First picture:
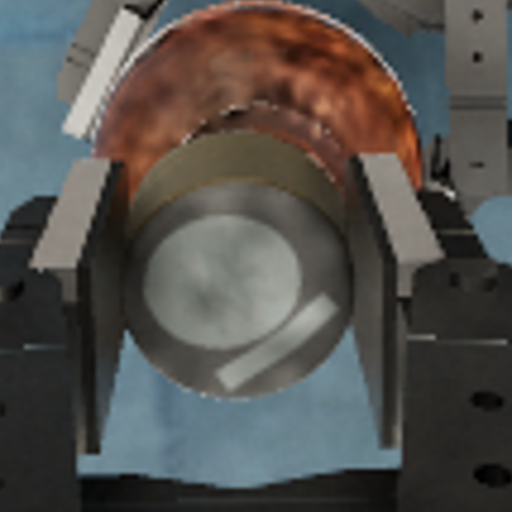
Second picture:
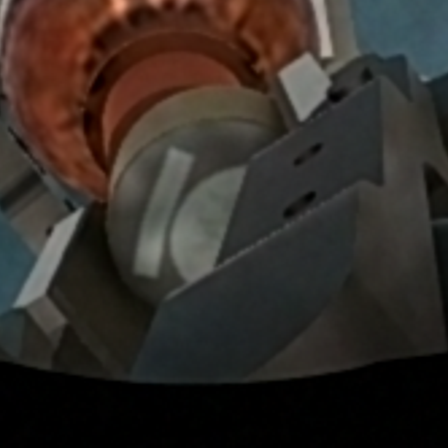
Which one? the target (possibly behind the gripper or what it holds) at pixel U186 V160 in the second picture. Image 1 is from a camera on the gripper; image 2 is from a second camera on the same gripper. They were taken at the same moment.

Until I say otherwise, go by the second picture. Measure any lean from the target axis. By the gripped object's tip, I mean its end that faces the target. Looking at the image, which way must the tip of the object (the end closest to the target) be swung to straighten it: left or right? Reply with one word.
left
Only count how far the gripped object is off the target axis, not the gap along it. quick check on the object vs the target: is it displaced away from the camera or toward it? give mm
toward the camera, 1.1 mm
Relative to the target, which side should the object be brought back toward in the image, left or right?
Left
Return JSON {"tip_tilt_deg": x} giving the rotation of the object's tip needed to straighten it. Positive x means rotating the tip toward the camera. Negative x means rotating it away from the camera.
{"tip_tilt_deg": 10.3}
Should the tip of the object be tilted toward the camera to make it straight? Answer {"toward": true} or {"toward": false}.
{"toward": true}
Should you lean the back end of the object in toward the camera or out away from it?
away
